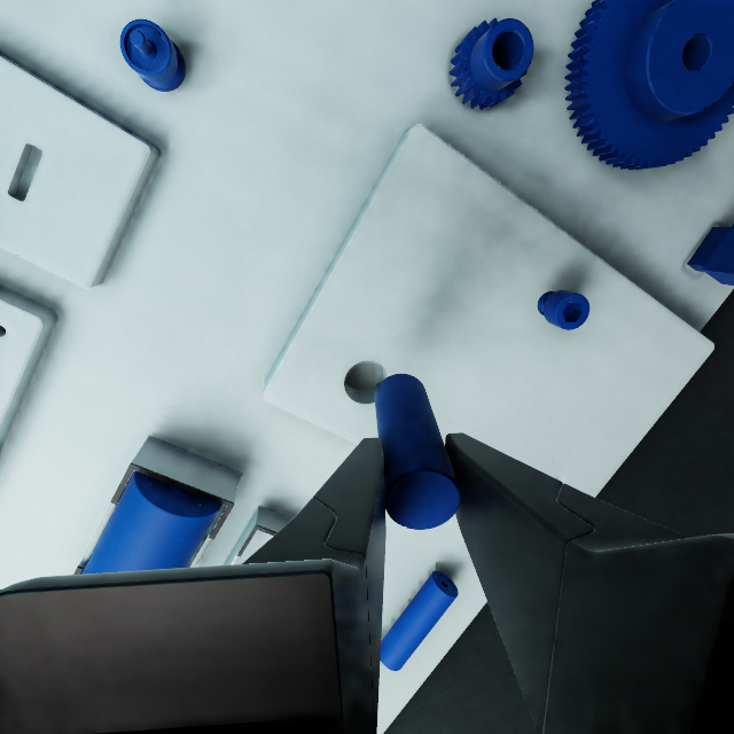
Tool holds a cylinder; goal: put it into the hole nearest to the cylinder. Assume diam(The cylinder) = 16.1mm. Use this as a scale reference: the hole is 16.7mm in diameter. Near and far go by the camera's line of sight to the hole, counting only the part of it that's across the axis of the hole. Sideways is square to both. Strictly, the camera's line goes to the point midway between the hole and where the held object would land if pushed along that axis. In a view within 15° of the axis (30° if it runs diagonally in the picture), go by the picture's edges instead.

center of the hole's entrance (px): (367, 382)
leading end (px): (400, 396)
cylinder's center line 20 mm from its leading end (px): (407, 429)
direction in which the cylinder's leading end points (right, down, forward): [-0.03, -0.38, 0.92]
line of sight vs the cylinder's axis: 27°
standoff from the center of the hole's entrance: 25 mm
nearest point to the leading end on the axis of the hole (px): (379, 411)
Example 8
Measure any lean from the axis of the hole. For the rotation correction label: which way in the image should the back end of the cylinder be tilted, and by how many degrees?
Right, 8°
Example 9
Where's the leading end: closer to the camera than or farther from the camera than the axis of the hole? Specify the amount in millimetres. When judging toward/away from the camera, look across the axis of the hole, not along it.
1 mm closer
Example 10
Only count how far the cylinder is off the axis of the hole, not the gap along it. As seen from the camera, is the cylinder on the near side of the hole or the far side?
near
